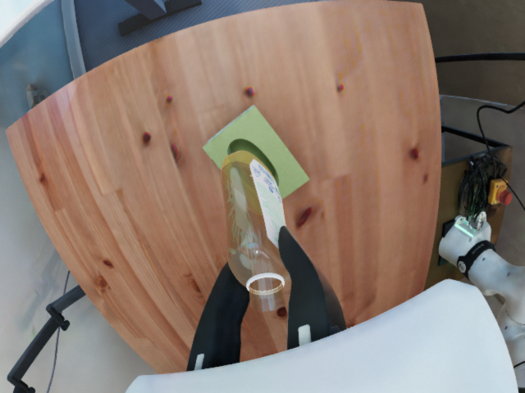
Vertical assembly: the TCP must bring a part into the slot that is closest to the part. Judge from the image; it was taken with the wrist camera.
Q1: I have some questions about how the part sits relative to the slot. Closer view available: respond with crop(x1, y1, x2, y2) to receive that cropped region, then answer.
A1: crop(110, 60, 360, 310)
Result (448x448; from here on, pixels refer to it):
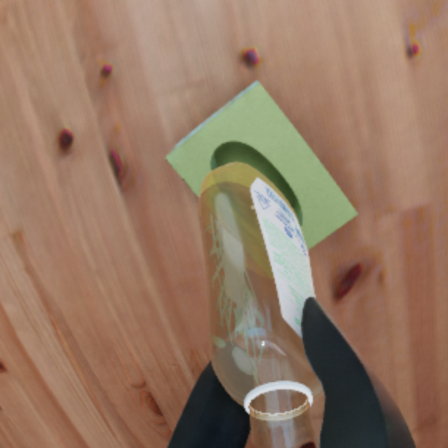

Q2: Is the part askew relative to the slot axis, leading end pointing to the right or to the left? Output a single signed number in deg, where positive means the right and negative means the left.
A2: 0

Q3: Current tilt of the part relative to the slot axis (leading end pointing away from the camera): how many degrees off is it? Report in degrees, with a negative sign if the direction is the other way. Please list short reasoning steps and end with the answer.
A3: If it were straight, the part would be seen about 18° from end-on
It's seen about 34° from end-on
Its tail end leans 34 - 18 = 16° further from the camera, so its leading end points nearer to the camera
Answer: -16

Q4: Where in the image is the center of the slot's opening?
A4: (257, 192)

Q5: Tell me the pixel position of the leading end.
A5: (252, 205)

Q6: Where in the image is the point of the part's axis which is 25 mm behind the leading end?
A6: (255, 231)

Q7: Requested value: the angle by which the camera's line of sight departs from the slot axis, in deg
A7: 16

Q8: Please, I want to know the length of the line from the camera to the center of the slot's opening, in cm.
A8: 28.6 cm

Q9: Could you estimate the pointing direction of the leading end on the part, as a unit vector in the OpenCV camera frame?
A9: [-0.10, -0.62, 0.77]

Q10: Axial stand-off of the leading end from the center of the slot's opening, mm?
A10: Unclear at this size: roughly 14 to 44 mm. A closer look would help.

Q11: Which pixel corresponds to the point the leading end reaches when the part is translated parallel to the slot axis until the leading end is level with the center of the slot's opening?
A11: (251, 190)

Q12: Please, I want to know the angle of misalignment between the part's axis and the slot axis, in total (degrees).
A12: 16
